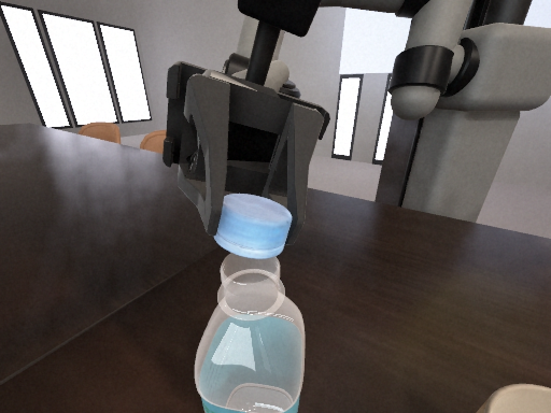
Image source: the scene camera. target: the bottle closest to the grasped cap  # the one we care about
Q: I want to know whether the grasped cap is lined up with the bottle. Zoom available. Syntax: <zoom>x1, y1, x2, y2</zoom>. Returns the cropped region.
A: <zoom>200, 180, 320, 300</zoom>
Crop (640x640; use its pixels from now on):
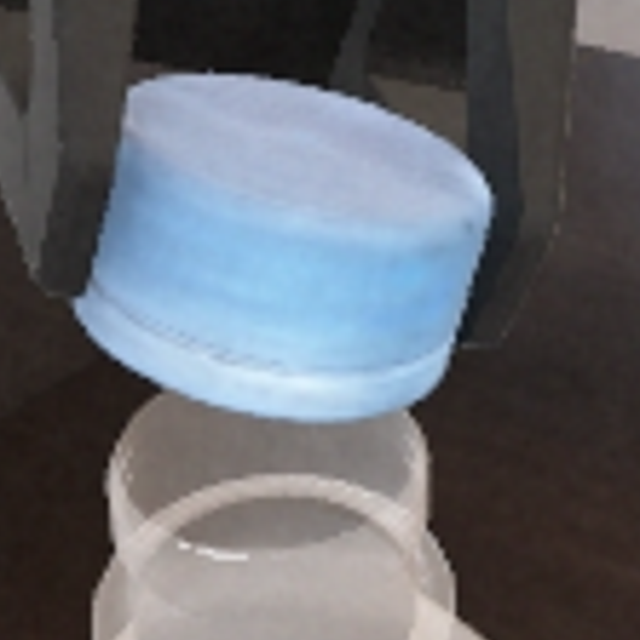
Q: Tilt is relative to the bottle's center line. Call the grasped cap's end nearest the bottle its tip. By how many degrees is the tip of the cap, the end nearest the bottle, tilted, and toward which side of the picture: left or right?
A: 15° to the left
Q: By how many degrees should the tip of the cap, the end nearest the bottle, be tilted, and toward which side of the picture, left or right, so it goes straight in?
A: 15° to the right
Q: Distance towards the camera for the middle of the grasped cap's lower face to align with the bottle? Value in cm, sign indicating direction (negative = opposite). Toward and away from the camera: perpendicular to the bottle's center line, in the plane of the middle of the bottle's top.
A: 0.1
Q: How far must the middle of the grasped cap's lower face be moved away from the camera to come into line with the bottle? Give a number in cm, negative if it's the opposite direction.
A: -0.1
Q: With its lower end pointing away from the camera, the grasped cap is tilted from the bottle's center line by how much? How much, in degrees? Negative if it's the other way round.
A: -5
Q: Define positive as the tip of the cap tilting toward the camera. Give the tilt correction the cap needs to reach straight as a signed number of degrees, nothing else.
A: -5
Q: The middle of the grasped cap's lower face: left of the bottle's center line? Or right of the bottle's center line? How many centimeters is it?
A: 0.0 cm
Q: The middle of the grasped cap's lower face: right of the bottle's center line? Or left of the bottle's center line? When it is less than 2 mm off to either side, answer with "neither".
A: neither
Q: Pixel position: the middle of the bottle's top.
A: (269, 451)
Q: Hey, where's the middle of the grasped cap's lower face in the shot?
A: (261, 316)
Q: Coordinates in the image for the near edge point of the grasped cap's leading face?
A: (270, 421)
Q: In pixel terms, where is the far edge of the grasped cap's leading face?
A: (254, 236)
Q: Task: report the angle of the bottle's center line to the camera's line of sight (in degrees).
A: 51°
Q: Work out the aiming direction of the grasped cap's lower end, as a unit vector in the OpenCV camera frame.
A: [-0.26, 0.91, 0.31]
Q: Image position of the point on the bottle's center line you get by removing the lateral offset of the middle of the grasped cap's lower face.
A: (263, 320)
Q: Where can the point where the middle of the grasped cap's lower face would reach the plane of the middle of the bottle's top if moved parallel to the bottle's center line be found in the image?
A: (267, 446)
